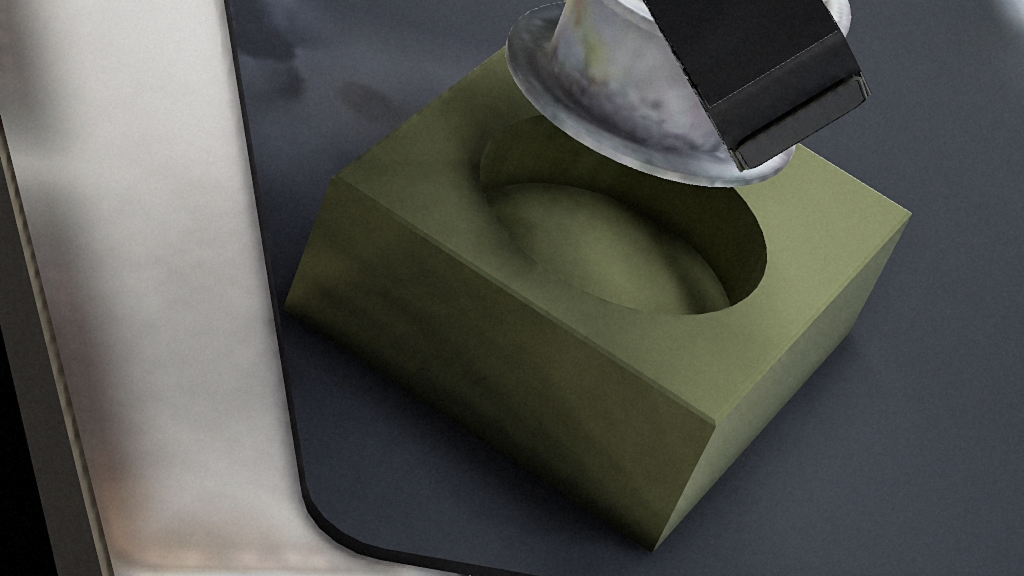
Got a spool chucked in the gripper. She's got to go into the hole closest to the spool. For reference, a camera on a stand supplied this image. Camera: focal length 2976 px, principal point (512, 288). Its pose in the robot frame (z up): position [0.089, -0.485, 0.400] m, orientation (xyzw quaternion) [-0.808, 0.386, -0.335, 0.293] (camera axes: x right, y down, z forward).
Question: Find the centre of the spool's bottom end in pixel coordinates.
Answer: (648, 99)

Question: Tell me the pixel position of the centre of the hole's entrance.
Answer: (624, 210)

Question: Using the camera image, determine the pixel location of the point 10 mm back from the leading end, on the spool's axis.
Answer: (667, 55)

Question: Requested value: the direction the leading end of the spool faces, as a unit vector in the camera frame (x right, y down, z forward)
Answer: [-0.32, 0.77, 0.56]

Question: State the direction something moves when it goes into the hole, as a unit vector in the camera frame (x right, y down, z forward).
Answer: [-0.31, 0.73, 0.60]

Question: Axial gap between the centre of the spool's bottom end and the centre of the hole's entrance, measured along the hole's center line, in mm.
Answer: 22.1 mm

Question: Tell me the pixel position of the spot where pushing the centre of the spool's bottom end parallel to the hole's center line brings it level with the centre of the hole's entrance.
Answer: (609, 188)

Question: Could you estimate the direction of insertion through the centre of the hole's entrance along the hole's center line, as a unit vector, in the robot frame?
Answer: [0.00, 0.00, -1.00]

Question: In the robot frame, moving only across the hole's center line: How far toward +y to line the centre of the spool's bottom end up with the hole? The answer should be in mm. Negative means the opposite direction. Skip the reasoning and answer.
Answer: -5.6

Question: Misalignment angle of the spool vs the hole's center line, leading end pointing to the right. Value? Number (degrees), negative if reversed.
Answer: 1

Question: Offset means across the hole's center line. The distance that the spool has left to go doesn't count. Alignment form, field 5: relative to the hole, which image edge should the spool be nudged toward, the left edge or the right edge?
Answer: Right edge

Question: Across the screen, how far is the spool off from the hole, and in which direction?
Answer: 4.5 mm to the left

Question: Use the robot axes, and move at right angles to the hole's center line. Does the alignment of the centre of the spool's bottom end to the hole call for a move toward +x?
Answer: no

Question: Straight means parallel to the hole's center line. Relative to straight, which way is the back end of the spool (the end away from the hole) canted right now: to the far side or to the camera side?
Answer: Far side

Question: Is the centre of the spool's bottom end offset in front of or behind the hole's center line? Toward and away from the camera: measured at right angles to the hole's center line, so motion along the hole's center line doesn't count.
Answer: behind

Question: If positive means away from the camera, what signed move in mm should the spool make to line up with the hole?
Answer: -4.9 mm
